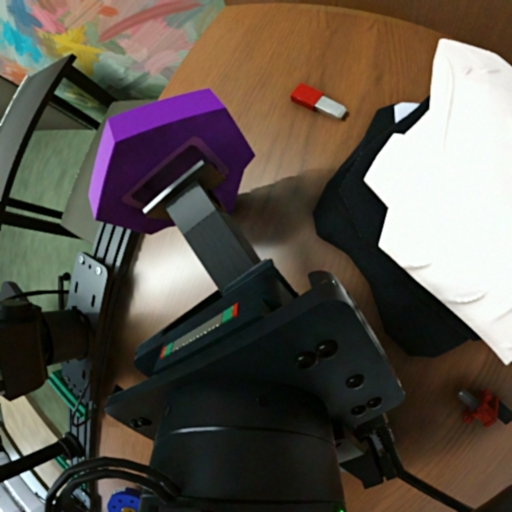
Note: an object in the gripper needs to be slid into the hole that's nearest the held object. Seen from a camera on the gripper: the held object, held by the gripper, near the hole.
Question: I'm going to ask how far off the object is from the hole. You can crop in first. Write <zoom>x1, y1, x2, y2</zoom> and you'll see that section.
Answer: <zoom>50, 130, 250, 330</zoom>
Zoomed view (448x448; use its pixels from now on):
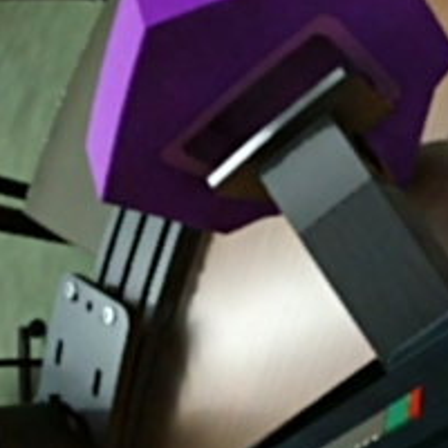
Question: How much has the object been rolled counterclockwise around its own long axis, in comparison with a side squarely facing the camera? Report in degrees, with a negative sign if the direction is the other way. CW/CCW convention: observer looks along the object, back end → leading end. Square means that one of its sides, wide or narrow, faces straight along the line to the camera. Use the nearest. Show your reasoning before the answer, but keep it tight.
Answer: Across its leading end, its midline runs from (241, 185) to (368, 81)
Square to the camera, that would run from (232, 182) to (372, 88)
So it's rolled about 14° counterclockwise
Final answer: 14
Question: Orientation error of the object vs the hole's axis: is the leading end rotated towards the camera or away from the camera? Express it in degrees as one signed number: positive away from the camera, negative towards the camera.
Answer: -10
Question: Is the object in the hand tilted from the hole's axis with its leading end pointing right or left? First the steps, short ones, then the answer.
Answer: Leading end at (301, 133)
50 mm back along its center line: (394, 272)
If it were straight, that would be at (378, 274)
The difference has a component of 15.7 px right
At about 3.68 px/mm, that's 15.7 / 3.68 = 4.3 mm
Its back end leans asin(4.3 / 50) = 5° that way, so its leading end points left
Final answer: left
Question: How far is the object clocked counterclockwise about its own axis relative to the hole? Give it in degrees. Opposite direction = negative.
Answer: -1
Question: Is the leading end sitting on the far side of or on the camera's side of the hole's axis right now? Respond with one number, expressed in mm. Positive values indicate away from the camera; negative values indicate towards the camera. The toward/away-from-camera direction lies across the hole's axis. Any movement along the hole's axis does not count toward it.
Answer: 3.7
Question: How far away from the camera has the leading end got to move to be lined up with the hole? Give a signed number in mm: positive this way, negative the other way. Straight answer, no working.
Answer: -3.7
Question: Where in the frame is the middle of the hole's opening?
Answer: (288, 119)
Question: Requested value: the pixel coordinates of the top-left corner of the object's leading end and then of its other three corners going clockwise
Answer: (201, 178), (342, 58), (388, 99), (273, 191)
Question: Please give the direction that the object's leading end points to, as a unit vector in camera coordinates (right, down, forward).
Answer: [-0.57, -0.82, 0.03]
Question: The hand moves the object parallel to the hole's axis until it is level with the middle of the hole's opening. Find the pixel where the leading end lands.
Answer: (296, 123)
